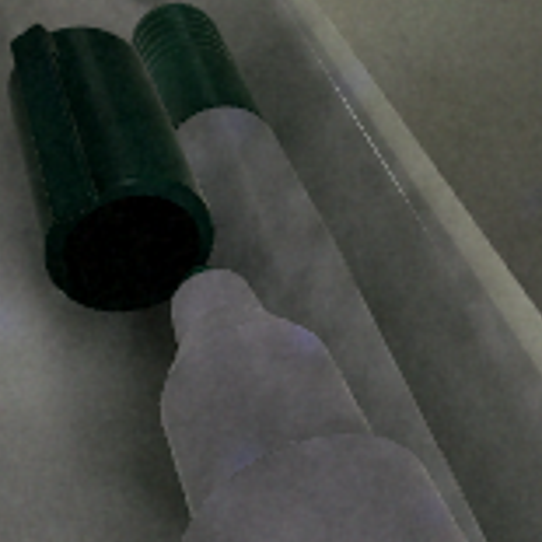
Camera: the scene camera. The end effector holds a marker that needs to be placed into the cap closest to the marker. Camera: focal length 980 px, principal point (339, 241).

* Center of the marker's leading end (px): (199, 275)
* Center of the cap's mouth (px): (133, 250)
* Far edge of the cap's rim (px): (151, 296)
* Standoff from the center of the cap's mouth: 1.3 cm
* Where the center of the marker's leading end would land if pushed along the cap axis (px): (166, 191)

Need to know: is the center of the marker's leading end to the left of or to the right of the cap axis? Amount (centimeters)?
Right, 0.5 cm

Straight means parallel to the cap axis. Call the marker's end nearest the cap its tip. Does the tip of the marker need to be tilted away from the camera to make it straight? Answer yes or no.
no

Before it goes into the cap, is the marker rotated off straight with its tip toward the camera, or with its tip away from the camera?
It's rotated with its tip away from the camera.

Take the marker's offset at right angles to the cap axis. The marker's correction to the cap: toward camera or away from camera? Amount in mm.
Away from camera, 6 mm.

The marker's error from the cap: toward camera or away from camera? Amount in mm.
Toward camera, 6 mm.
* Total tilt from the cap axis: 6°
